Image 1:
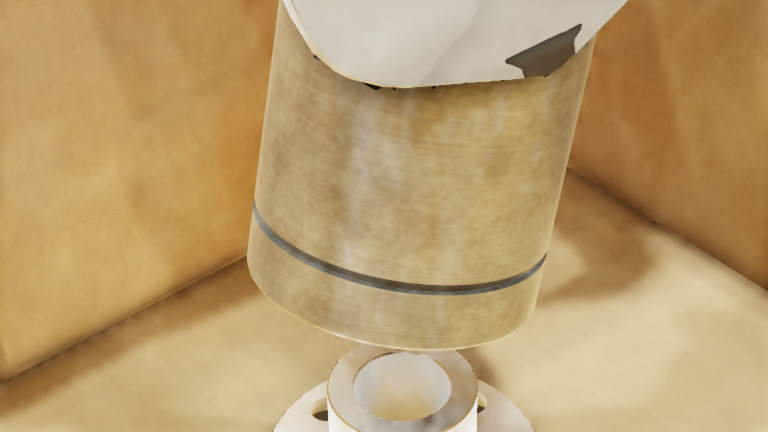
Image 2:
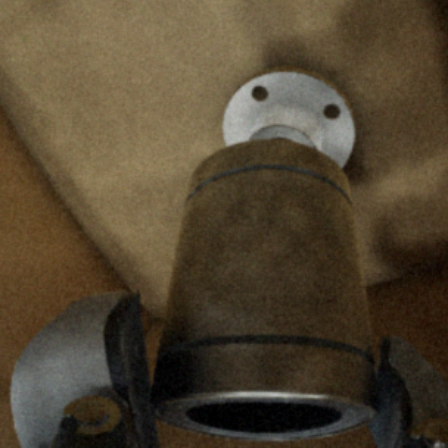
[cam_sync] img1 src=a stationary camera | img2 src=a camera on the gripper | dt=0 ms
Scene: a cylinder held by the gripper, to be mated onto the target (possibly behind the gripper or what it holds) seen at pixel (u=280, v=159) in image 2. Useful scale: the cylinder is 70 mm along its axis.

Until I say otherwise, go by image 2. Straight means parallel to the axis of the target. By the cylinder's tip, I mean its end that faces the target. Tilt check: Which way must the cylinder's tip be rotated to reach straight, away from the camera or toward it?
The tip must be rotated 10° away from the camera.
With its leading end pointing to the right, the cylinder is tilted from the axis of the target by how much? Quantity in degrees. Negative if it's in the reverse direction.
-12
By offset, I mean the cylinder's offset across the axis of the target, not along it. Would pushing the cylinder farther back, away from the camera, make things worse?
No
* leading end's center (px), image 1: (391, 275)
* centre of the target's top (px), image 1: (402, 385)
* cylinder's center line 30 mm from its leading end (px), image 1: (419, 118)
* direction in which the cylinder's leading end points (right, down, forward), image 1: [-0.15, 0.89, 0.42]
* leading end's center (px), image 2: (268, 198)
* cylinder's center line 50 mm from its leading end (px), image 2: (265, 347)
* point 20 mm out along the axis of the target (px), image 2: (271, 190)
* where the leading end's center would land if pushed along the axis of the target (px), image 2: (280, 155)
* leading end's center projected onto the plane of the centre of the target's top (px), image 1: (393, 386)
